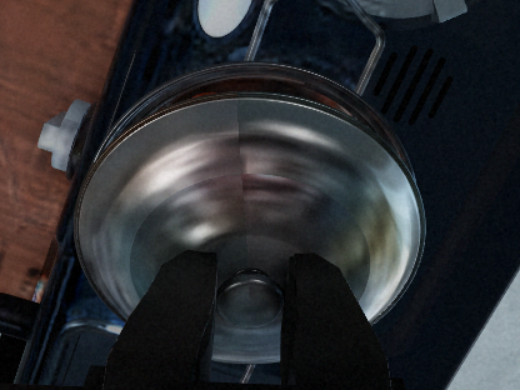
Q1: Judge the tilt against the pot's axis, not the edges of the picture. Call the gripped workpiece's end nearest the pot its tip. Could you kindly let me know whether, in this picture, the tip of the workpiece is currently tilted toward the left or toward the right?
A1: The tip is tilted toward the right.

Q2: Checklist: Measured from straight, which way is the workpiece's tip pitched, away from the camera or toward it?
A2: The tip is pitched 12° toward the camera.

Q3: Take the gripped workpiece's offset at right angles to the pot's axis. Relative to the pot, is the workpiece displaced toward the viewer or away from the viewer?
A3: Toward the viewer

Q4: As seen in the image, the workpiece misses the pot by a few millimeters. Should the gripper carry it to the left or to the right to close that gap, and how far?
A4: To the right, 0.7 mm

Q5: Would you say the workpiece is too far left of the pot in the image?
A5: Yes

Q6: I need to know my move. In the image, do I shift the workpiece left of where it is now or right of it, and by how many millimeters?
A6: Right of it, 0.7 mm
